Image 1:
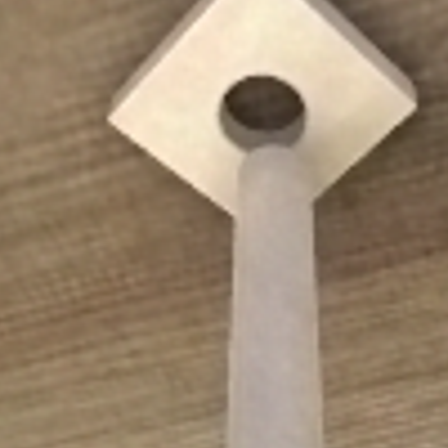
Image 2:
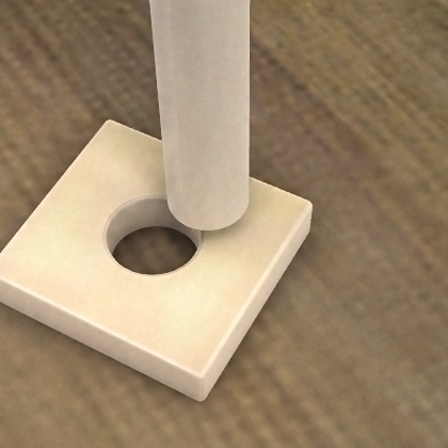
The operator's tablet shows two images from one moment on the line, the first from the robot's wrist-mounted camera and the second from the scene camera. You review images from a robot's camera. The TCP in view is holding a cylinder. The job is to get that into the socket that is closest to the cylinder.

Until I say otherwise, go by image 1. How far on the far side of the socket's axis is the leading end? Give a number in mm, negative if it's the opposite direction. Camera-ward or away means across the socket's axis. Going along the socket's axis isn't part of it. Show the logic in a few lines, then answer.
Image 1: leading end at (273, 176), socket at (262, 116)
Image 2: leading end at (207, 199), socket at (153, 234)
Let g be the gap along the axis, d the offset away from image 1's camera, and s the offset to the right in image 1
s ≈ 2.9 mm
In image 1 it looks 11.5 mm out along the axis: 0.5 g + 0.87 d - 0.01 s = 11.5
In image 2 it looks 10.4 mm across the axis (right is positive): 1.0 d - 0.08 s = 10.4
Solving: g = 4.6 mm, d = 10.6 mm
Answer: +10.6
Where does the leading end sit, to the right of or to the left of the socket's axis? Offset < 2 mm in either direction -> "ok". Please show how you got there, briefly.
Leading end at (273, 176), socket at (262, 116)
Gap along the axis ≈ 4.4 mm
Pushed straight in, it lands at (274, 164)
Its miss has a component of 14.5 px right
Scale that way ≈ 4.95 px/mm
Offset = 14.5 / 4.95 = 2.9 mm
Answer: Right
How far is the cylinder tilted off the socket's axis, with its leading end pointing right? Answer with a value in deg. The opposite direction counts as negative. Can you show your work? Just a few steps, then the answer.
Leading end at (273, 176)
50 mm back along its center line: (272, 339)
If it were straight, that would be at (265, 340)
The difference has a component of 7.2 px right
At about 5.87 px/mm, that's 7.2 / 5.87 = 1.2 mm
Its tail end leans asin(1.2 / 50) = 1° that way, so its leading end points left
Answer: -1
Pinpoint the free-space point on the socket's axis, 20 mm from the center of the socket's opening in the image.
(258, 172)
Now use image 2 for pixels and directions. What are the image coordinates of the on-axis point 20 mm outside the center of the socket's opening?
(148, 164)
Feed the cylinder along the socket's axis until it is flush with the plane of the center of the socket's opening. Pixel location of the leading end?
(208, 214)
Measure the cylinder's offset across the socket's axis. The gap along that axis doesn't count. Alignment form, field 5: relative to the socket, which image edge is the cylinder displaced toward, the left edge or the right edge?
Right edge
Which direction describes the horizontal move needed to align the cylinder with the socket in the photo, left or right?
Left
